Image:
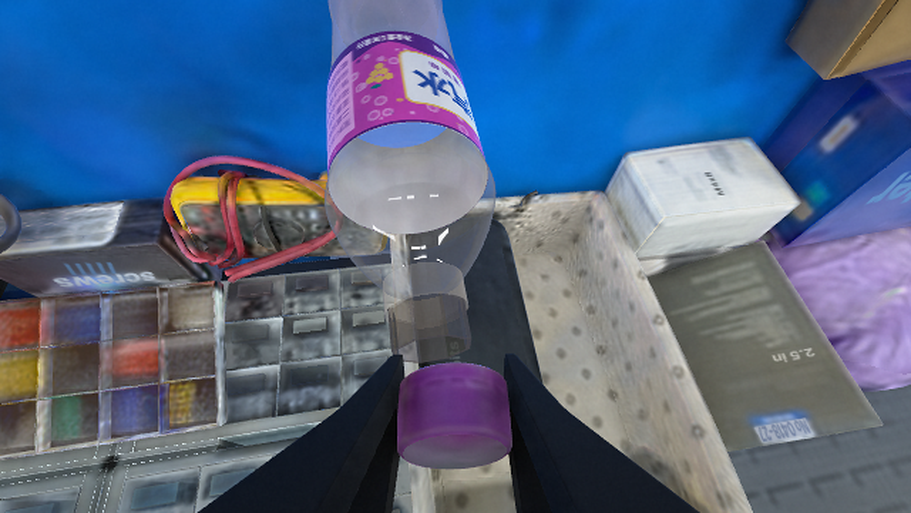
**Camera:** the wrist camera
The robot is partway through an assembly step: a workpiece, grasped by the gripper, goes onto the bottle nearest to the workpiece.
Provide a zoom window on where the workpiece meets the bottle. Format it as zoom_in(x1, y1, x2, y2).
zoom_in(340, 290, 520, 470)
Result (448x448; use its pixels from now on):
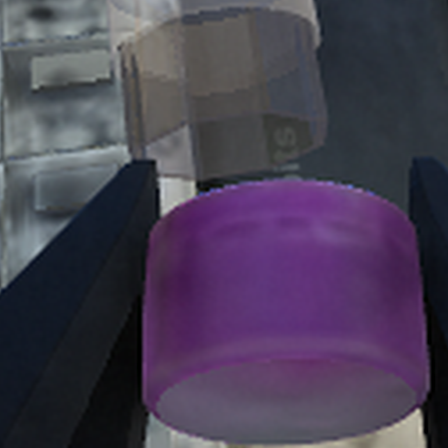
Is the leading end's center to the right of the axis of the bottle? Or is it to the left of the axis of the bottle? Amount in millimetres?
Right, 4.3 mm
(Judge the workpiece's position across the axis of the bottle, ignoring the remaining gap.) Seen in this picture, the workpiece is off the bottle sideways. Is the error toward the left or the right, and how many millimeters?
Toward the right, 4.3 mm
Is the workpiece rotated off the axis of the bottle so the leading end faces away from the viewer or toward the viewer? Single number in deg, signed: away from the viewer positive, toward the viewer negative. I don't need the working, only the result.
13
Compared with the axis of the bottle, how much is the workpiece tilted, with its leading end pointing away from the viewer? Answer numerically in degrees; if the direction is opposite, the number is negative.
13
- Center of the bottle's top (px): [230, 147]
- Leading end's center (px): [282, 244]
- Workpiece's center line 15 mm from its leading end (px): [286, 385]
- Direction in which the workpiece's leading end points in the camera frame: [-0.03, -0.72, 0.69]
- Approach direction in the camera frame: [-0.16, -0.85, 0.50]
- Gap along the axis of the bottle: 11.9 mm
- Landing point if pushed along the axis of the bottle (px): [266, 142]
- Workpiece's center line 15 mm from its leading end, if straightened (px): [305, 390]
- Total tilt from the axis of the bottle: 15°
